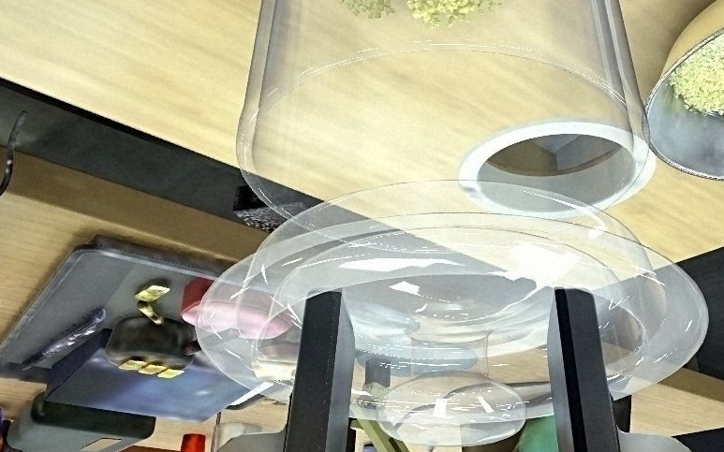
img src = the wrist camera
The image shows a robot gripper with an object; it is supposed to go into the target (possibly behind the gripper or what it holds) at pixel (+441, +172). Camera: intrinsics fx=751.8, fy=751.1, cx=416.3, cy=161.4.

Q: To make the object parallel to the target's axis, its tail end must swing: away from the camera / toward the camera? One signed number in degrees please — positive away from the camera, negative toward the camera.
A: +3.4

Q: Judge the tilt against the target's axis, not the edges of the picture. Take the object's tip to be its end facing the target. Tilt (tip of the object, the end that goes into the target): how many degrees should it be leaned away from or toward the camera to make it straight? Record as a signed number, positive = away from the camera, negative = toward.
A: -3.4°

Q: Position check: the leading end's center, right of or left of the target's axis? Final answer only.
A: right

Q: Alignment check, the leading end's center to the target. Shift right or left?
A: left

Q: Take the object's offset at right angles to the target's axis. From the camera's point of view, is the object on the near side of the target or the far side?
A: The near side.

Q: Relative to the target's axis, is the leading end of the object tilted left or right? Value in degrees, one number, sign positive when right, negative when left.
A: 0.0
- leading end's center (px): [447, 279]
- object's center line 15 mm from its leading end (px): [449, 354]
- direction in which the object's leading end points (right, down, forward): [0.00, -0.83, 0.56]

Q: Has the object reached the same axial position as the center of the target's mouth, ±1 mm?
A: no
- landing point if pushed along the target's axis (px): [445, 170]
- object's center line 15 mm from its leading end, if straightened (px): [449, 355]
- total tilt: 3.4 deg
